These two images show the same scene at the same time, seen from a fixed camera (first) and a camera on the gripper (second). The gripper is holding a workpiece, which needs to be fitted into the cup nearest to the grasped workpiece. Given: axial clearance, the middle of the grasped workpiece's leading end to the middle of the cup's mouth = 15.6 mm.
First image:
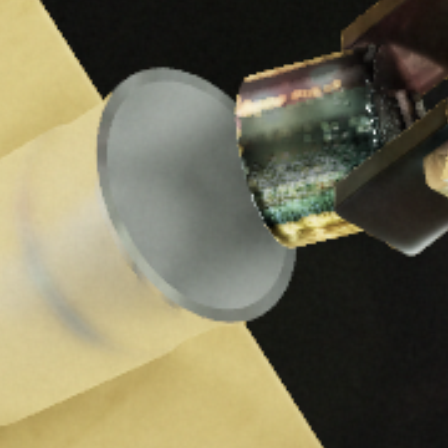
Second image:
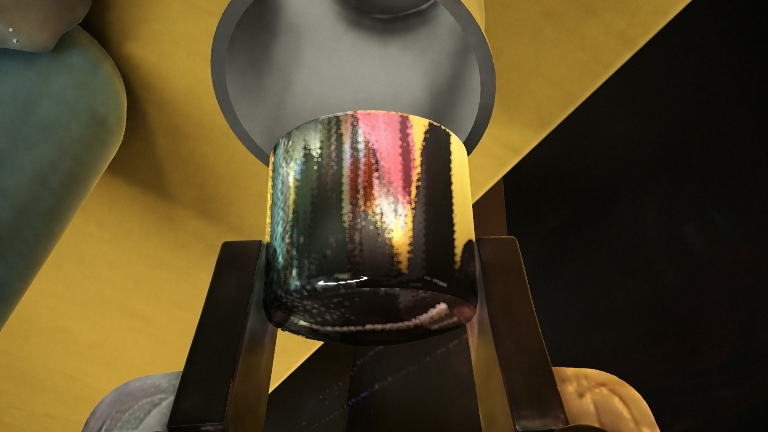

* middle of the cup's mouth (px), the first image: [197, 194]
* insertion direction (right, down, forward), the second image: [0.09, -0.69, 0.72]
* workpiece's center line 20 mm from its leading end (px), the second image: [370, 260]

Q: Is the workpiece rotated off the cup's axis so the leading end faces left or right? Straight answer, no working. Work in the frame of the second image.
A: left

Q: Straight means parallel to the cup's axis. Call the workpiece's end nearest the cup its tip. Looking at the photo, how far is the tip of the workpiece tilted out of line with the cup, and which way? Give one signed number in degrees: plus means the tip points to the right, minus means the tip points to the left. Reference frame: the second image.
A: -10°

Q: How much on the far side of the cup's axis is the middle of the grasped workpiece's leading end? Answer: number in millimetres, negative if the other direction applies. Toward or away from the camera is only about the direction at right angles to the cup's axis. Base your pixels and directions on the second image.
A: 4.5
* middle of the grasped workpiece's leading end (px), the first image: [269, 162]
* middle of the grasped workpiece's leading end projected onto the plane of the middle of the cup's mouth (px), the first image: [219, 188]
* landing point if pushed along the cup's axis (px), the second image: [376, 116]

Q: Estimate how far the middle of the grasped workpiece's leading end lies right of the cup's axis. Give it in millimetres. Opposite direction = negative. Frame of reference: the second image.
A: 5.9
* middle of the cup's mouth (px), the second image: [352, 92]
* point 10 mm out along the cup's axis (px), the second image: [345, 120]
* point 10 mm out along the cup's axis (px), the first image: [229, 177]
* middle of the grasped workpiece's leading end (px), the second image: [369, 162]

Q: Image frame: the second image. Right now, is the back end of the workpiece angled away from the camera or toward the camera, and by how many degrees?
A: Away from the camera, 20 degrees

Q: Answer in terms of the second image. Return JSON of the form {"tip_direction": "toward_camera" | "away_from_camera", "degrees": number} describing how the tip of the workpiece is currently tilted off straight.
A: {"tip_direction": "toward_camera", "degrees": 20}
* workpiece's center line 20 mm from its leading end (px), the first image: [357, 139]
